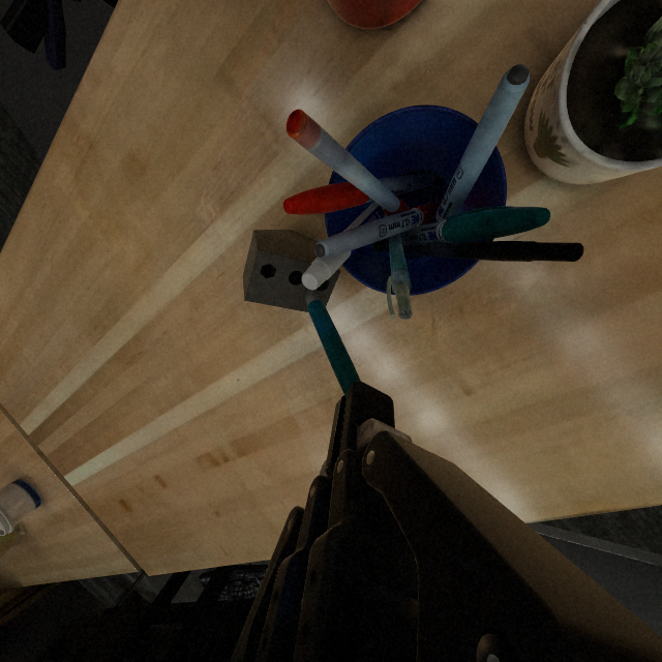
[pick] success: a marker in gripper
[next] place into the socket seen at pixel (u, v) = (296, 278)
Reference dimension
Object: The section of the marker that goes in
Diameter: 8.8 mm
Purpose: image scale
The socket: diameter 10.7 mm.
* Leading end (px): (308, 290)
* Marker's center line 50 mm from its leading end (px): (335, 350)
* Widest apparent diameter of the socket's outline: 16 px
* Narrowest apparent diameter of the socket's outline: 14 px
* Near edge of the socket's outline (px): (293, 271)
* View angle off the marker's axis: 45°
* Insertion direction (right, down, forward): [-0.28, -0.59, 0.76]
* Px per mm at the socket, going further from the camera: 1.4
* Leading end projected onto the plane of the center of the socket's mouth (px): (304, 282)
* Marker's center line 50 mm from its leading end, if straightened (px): (329, 336)

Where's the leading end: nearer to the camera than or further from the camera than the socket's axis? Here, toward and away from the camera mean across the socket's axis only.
Further

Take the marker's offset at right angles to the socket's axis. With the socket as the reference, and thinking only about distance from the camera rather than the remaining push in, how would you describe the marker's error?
Further from the camera than the target

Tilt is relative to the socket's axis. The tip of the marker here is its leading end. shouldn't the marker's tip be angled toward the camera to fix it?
no

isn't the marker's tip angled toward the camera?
yes

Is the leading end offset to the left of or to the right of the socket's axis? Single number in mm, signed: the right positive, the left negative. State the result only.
4.1

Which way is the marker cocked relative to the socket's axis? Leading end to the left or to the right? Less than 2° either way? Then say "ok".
ok
